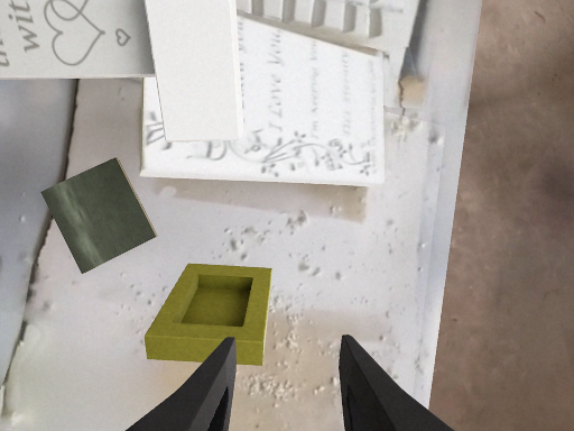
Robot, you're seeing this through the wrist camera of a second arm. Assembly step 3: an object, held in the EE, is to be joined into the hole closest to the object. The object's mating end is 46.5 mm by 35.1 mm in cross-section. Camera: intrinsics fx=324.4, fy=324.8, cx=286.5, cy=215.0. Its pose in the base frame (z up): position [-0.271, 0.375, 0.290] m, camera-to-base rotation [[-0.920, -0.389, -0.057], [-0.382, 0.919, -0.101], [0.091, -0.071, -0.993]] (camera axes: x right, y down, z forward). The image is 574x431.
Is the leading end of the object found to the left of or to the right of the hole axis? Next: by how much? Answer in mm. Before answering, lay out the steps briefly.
Leading end at (209, 135), hole at (217, 297)
Gap along the axis ≈ 102.6 mm
Pushed straight in, it lands at (214, 295)
Its miss has a component of 3.2 px to the left
Scale that way ≈ 1.58 px/mm
Offset = 3.2 / 1.58 = 2.0 mm
Answer: 2.0 mm left
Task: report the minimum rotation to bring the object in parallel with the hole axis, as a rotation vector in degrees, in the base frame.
[0, -2, -4]
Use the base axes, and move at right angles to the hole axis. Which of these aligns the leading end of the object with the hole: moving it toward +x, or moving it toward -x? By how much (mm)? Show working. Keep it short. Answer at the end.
Move to the right ≈ 2.0 mm, along [-0.90, -0.42, -0.13]
Move away from the viewer ≈ -2.7 mm, along [0.29, -0.35, -0.89]
x: 2.0 × -0.9 + -2.7 × 0.29 = -2.6 mm
Answer: 2.6 mm -x
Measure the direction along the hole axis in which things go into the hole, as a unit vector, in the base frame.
[-0.33, 0.84, -0.43]
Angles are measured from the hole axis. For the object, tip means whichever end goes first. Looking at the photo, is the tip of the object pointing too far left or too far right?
It's pointing too far right.
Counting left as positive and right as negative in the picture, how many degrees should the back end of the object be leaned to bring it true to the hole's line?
-4°
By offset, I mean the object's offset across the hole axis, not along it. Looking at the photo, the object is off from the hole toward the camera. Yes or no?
No
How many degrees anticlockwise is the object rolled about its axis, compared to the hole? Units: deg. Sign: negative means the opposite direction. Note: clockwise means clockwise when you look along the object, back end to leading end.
+6
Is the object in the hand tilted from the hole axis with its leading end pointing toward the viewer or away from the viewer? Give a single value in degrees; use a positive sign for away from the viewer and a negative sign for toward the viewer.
-1
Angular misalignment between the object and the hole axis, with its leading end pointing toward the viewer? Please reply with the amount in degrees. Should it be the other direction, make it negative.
+1
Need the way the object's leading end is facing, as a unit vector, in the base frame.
[-0.40, 0.82, -0.42]
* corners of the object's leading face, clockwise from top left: (164, 142), (185, 131), (243, 129), (240, 140)
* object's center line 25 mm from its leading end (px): (204, 85)
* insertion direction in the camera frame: [-0.06, 0.93, 0.36]
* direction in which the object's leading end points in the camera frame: [0.02, 0.93, 0.36]
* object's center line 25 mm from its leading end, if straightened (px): (208, 85)
